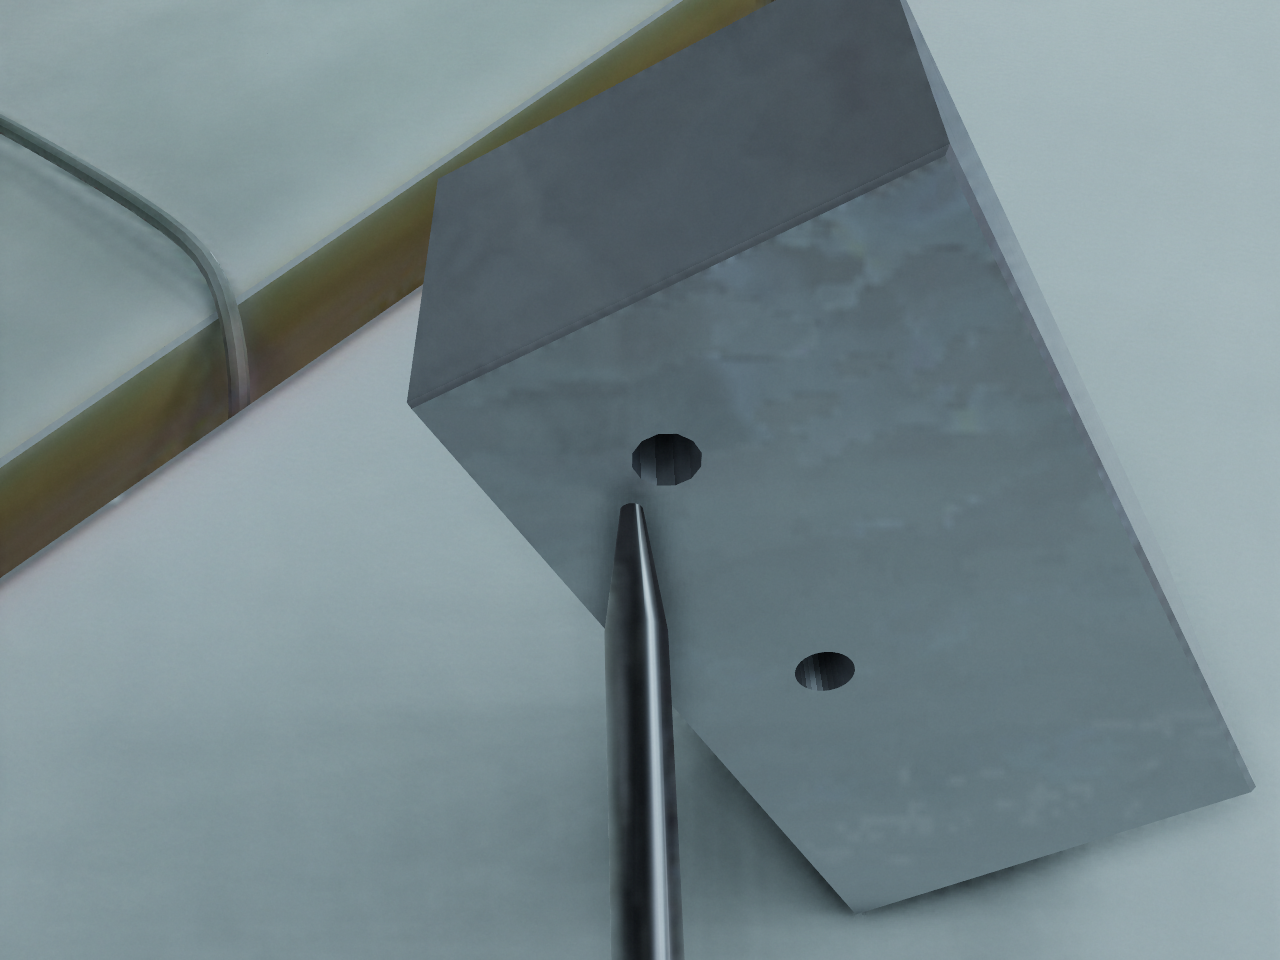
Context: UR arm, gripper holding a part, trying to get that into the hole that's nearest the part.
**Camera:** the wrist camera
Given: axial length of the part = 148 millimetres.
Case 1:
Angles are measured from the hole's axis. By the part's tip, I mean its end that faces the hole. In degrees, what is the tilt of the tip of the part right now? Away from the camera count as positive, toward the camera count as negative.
-11.0°
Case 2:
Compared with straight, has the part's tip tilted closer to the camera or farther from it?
Closer to the camera.
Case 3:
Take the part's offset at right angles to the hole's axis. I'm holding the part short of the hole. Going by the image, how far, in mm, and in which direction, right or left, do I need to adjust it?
2.9 mm, right
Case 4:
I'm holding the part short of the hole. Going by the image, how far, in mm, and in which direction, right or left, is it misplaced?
2.9 mm, left
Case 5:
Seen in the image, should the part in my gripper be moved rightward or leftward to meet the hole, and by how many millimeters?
Rightward, 2.9 mm
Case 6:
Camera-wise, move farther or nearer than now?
Nearer
